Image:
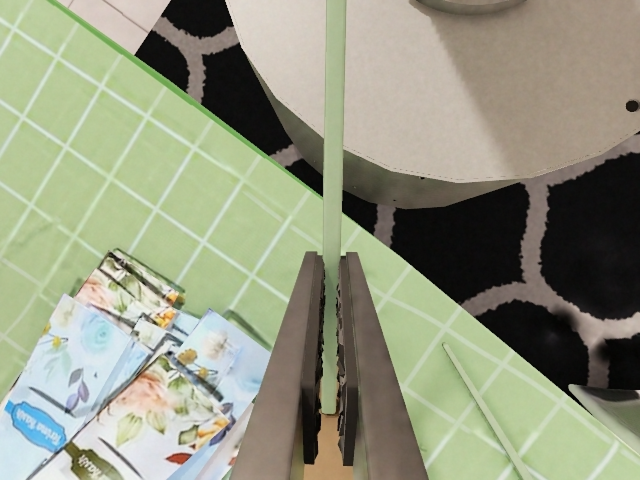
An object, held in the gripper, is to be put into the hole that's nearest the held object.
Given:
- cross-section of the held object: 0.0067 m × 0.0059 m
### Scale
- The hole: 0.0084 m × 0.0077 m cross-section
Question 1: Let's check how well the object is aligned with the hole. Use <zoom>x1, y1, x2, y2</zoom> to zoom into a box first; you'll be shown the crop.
<zoom>270, 340, 370, 440</zoom>
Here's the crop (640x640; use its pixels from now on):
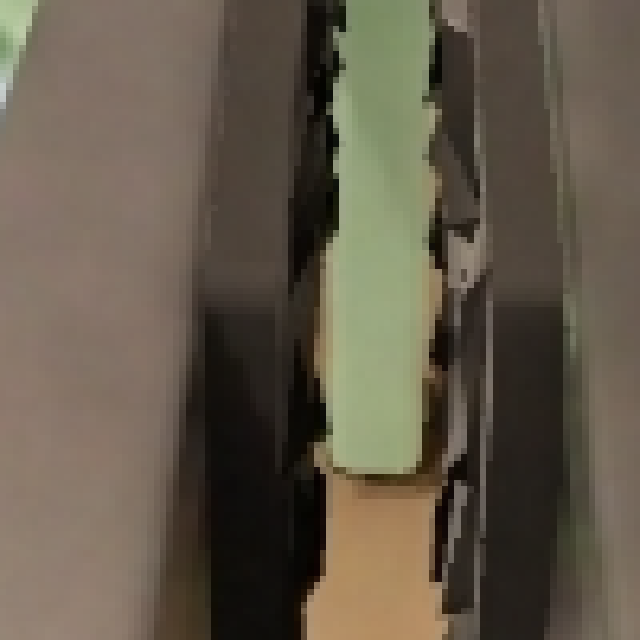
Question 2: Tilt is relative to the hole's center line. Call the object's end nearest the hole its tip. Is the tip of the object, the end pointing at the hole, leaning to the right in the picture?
No
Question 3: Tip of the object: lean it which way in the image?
Right
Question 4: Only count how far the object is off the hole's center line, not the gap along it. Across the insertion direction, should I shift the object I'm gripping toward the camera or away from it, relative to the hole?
I should shift it away from the camera.
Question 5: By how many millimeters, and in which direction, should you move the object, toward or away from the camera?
2.6 mm away from the camera
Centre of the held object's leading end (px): (375, 439)
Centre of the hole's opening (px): (382, 423)
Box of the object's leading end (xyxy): [327, 397, 421, 482]
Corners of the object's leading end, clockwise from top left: (330, 397), (421, 401), (421, 482), (327, 478)
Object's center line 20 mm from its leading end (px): (378, 255)
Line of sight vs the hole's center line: 30°
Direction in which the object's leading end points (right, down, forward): [0.00, 0.89, 0.45]
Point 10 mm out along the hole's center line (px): (371, 342)
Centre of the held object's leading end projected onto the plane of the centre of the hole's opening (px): (378, 460)
